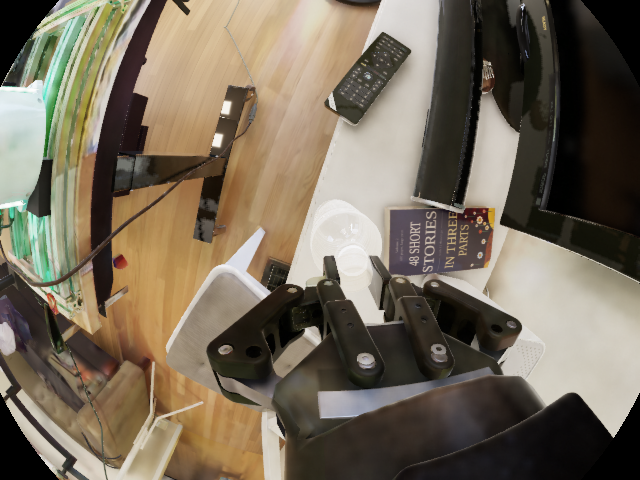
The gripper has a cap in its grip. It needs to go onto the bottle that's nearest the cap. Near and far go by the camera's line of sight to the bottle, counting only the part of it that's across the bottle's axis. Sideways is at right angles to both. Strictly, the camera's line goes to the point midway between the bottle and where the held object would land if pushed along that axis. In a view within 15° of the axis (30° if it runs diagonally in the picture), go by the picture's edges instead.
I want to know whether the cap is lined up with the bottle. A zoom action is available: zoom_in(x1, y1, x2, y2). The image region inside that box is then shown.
zoom_in(310, 220, 410, 320)
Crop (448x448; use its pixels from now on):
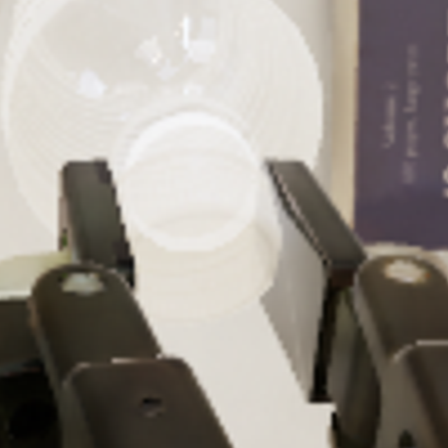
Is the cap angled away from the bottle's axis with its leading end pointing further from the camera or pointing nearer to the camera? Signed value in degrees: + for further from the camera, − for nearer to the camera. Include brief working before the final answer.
Leading end at (184, 215)
10 mm back along its center line: (194, 263)
If it were straight, that would be at (193, 239)
The difference has a component of 25.2 px further from the camera
At about 6.3 px/mm, that's 25.2 / 6.3 = 4.0 mm
Its back end leans asin(4.0 / 10) = 24° that way, so its leading end points nearer to the camera
So: -24
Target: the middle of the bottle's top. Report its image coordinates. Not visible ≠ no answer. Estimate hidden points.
(194, 190)
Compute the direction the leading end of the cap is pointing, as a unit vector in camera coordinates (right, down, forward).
[-0.05, -0.62, 0.78]
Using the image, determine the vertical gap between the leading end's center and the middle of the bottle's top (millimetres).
8.0 mm
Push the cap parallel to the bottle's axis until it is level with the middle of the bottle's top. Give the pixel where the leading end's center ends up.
(178, 197)
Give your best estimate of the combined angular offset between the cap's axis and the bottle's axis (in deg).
25 deg
